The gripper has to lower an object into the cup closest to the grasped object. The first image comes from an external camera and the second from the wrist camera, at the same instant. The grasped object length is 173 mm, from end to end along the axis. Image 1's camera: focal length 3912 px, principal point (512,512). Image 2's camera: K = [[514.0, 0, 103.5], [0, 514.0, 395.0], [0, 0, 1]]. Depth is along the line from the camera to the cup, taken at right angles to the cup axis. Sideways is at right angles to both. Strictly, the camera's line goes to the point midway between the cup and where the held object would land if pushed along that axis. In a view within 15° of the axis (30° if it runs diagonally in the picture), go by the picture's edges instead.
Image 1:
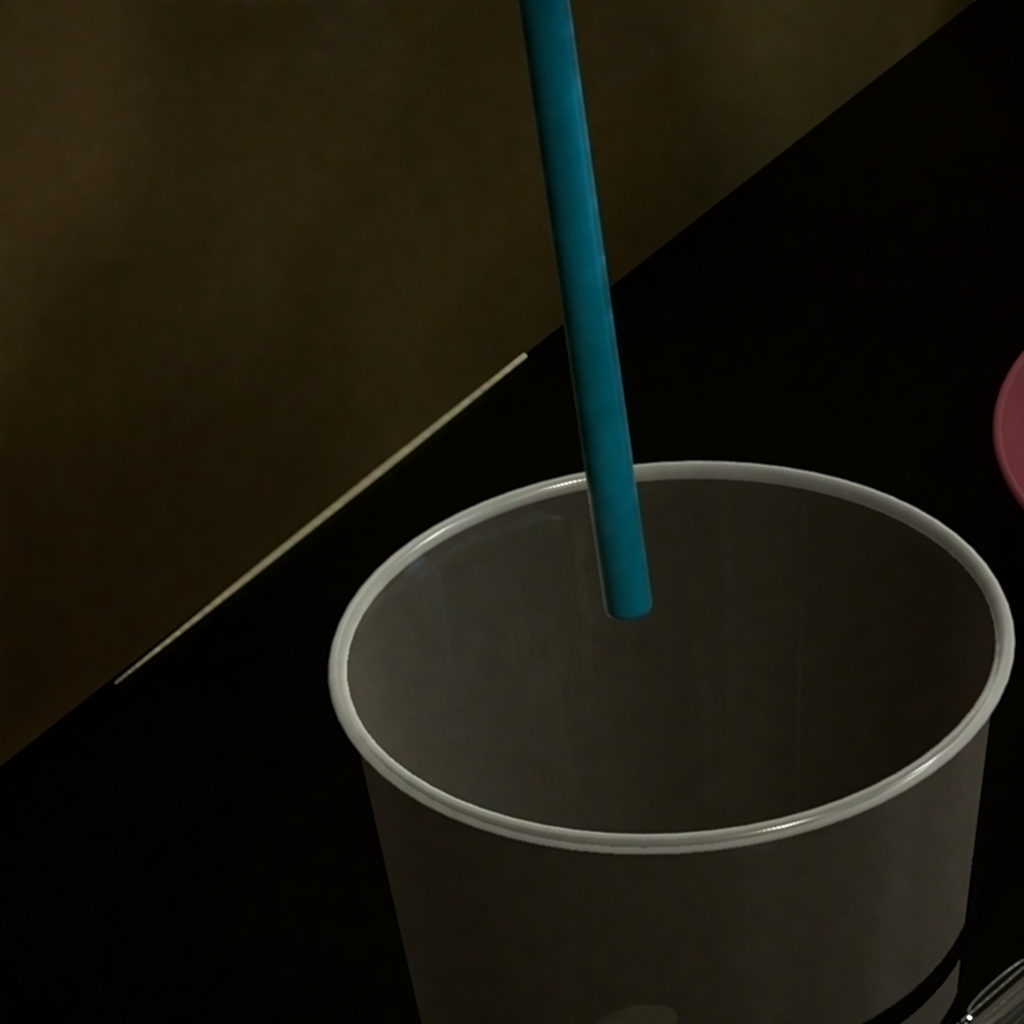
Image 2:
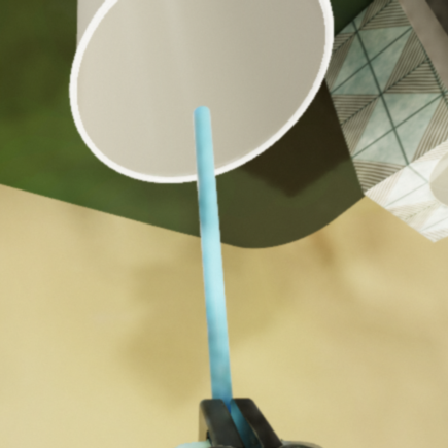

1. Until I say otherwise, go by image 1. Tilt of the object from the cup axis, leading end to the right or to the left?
right
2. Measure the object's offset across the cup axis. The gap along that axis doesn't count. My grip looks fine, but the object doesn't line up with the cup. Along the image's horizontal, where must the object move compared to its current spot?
To the right of it.
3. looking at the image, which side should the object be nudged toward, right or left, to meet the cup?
right
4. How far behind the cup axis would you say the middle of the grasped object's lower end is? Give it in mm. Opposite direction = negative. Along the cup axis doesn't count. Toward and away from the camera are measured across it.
-1
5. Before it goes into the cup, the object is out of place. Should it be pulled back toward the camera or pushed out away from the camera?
Pushed out
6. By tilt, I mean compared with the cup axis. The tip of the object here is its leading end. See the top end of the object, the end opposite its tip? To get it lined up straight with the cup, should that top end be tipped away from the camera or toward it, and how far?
Toward the camera, 6 degrees.
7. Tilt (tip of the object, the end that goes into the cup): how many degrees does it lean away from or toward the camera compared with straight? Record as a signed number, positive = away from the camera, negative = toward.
-6°
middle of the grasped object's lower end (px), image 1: (629,612)
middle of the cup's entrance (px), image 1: (669,636)
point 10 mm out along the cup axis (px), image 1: (665,577)
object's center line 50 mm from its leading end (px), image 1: (583,289)
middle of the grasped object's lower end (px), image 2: (201,111)
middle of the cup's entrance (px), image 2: (198,90)
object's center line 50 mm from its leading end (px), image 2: (209,222)
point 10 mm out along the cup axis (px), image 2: (202,109)
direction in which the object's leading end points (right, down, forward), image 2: [-0.01, -0.96, 0.28]
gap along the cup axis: 5 mm
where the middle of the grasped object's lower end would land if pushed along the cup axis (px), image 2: (199,102)
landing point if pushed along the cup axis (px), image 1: (631,641)
